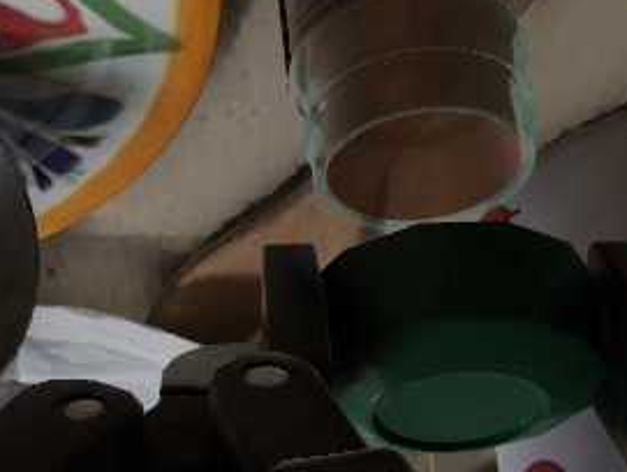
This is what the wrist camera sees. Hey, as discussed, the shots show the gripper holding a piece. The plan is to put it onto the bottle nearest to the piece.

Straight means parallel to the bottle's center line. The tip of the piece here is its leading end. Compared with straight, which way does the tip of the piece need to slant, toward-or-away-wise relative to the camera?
Toward the camera

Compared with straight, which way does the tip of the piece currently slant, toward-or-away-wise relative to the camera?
Away from the camera

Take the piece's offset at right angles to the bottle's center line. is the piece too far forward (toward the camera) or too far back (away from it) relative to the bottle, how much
too far forward, 6 mm

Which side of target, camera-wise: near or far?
Near.
